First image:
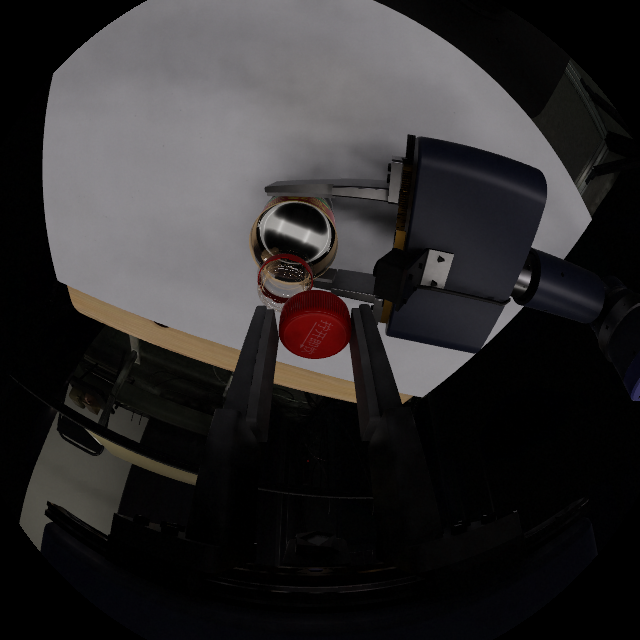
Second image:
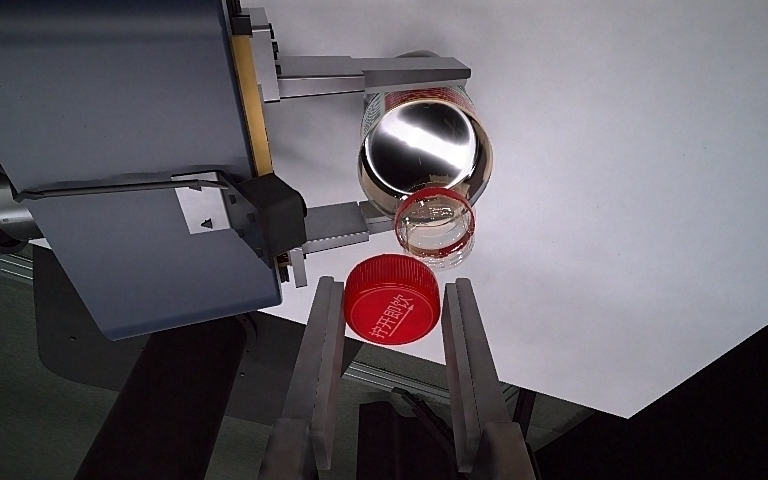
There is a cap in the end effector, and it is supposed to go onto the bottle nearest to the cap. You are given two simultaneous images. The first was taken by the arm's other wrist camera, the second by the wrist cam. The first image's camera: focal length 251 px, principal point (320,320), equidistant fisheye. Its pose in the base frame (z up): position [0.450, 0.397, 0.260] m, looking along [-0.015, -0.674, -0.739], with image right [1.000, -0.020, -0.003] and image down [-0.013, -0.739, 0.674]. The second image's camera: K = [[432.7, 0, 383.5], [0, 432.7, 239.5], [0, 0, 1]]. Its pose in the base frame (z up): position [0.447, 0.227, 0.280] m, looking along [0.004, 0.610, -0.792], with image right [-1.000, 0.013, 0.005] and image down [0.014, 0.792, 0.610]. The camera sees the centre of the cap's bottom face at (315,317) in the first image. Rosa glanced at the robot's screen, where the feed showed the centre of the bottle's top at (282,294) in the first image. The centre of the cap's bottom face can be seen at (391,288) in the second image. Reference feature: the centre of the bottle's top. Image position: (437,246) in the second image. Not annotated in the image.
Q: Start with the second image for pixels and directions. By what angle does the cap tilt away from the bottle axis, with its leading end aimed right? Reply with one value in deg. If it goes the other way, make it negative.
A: 1

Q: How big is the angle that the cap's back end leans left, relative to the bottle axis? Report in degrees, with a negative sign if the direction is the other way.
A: 1
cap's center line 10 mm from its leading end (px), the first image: (315,333)
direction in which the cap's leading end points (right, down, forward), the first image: [-0.01, -0.67, 0.75]
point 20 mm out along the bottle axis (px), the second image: (444,285)
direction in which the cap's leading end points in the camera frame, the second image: [0.01, -0.62, 0.79]
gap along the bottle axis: 19.2 mm
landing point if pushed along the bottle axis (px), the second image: (390,250)
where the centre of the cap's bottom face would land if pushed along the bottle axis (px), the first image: (315,291)

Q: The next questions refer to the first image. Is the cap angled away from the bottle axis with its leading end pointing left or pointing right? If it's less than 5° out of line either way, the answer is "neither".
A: neither
